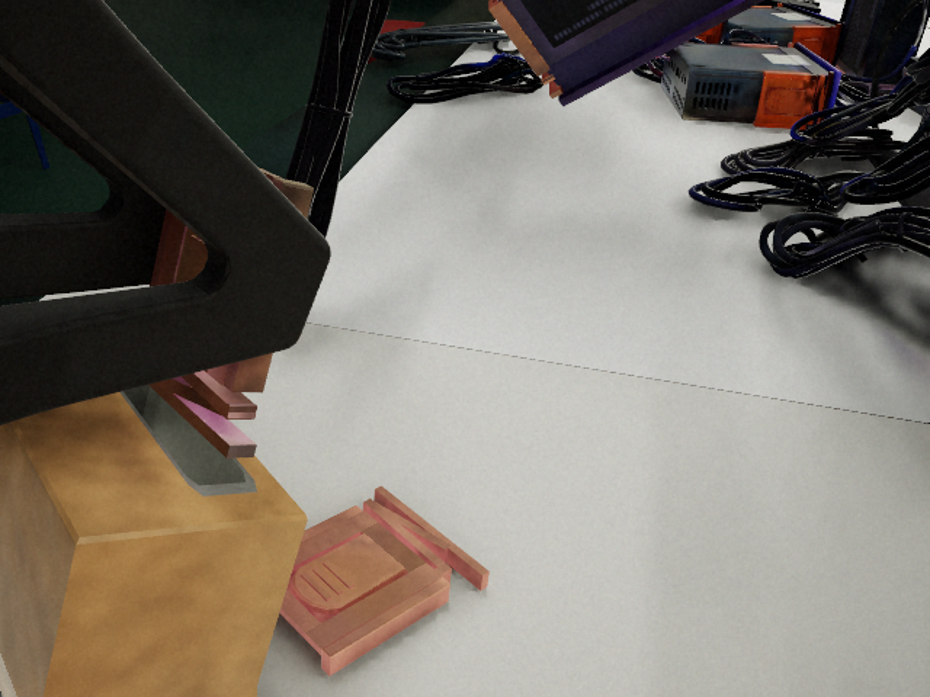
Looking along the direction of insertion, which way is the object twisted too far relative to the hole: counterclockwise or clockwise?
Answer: counterclockwise
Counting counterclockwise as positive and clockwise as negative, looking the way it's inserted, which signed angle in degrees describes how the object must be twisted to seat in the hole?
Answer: -2°
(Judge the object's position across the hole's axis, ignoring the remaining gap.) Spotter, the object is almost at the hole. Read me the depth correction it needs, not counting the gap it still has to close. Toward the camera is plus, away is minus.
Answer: -11.1 mm
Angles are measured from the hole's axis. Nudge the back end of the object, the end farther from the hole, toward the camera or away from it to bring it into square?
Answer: Toward the camera
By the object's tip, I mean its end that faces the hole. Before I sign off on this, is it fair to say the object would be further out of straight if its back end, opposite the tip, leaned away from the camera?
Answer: Yes
